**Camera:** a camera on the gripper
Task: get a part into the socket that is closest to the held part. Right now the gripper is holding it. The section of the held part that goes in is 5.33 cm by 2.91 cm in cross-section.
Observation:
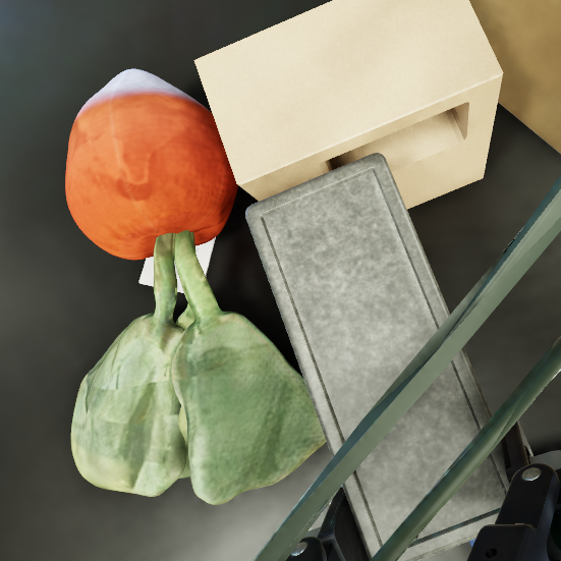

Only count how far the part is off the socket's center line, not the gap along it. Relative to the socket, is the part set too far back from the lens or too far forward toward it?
Too far back from the lens, 3 mm.

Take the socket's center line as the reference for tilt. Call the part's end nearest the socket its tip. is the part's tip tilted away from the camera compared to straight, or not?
no

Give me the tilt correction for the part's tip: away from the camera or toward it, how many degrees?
Away from the camera, 2°

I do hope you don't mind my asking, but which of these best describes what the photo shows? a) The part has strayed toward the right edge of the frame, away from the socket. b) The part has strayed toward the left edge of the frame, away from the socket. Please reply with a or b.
b

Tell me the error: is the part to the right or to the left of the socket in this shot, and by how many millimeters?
To the left, 32 millimeters
